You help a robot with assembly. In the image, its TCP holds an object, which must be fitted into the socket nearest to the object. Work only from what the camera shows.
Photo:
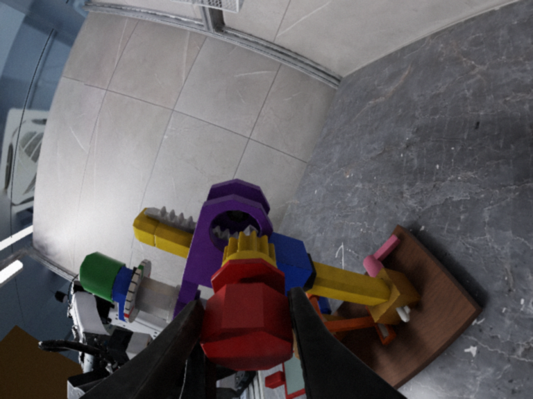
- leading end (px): (250, 228)
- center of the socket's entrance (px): (238, 211)
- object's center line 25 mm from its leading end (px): (249, 253)
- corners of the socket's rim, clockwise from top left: (234, 205), (245, 209), (241, 218), (230, 214)
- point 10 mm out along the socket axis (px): (237, 218)
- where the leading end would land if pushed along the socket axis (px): (250, 218)
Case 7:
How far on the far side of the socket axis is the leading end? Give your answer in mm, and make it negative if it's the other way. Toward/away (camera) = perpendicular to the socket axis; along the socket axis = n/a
4.3
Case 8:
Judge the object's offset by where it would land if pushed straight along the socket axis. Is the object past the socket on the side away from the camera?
Yes
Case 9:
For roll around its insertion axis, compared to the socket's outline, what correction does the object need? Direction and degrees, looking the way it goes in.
Counterclockwise 19°
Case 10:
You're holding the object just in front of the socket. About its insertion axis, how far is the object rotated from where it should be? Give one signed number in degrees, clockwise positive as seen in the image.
+19°
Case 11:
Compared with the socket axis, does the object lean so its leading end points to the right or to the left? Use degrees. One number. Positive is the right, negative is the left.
1
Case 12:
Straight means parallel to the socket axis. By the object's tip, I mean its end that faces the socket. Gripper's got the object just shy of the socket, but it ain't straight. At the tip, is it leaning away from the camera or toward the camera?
Toward
